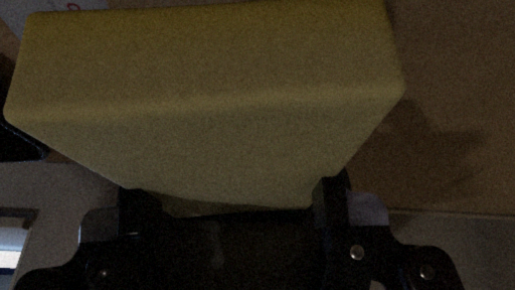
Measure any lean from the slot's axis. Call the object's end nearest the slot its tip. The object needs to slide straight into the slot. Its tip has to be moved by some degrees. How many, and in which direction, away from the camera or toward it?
4.6 degrees, toward the camera.
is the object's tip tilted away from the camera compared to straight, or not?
yes
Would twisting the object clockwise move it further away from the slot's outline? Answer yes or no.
No
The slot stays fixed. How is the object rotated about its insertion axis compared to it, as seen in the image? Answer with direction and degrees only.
counterclockwise 5.6 degrees
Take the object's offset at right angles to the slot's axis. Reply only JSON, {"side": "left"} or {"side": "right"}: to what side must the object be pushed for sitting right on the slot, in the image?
{"side": "left"}
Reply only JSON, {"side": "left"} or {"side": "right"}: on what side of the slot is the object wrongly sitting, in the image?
{"side": "right"}
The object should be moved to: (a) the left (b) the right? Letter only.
a
